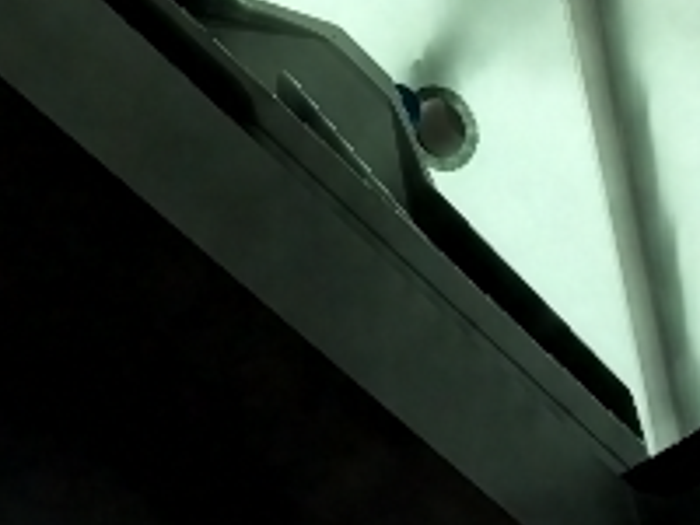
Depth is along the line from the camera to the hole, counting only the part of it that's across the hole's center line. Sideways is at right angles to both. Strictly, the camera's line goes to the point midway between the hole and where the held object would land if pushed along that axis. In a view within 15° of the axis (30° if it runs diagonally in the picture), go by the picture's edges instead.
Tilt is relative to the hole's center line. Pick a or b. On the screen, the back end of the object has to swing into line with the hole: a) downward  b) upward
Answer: a
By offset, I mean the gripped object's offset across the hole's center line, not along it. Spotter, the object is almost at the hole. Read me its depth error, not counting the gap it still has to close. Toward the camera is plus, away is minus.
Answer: -2.5 mm
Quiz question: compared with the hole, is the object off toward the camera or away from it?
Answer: Away from it
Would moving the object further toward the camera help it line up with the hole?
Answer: Yes
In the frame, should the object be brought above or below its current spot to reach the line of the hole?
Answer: Below
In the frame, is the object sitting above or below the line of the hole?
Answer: Above
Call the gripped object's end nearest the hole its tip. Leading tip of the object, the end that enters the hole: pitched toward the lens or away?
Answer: Away
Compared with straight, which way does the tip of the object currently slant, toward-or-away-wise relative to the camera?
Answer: Away from the camera
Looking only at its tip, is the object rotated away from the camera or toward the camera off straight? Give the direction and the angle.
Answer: Away from the camera, 12°
